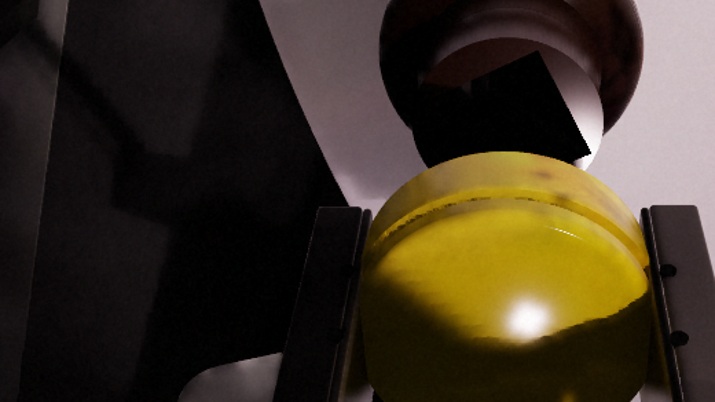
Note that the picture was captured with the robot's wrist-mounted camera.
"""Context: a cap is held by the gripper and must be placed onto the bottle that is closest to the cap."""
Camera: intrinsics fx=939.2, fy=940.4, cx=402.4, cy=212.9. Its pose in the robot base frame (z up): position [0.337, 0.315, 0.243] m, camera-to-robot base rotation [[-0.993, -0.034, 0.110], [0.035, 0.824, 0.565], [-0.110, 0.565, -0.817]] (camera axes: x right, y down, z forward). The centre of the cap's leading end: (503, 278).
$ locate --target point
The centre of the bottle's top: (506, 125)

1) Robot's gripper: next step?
Swing the cap's tail end 2° away from the camera, pivoting on its leading end. Shift the cap 0.5 cm towards the camera. Then guide it straight on.
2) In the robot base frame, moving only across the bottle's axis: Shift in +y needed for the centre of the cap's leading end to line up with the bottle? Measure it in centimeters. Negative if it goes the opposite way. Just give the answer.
-0.5
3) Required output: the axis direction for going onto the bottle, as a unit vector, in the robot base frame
[0.00, 0.00, -1.00]
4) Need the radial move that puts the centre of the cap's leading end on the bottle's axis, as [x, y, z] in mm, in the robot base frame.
[0.4, -5.1, 0.0]
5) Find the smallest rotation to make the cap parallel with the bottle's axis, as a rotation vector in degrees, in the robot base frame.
[-2, 1, 0]
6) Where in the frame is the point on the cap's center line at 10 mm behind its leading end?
(502, 323)
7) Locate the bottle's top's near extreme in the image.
(509, 36)
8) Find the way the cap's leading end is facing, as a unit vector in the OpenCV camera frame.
[0.09, -0.53, 0.84]
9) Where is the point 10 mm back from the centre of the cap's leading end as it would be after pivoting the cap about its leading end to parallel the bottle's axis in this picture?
(501, 326)
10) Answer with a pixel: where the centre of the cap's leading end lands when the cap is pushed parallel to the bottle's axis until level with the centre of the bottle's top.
(507, 152)
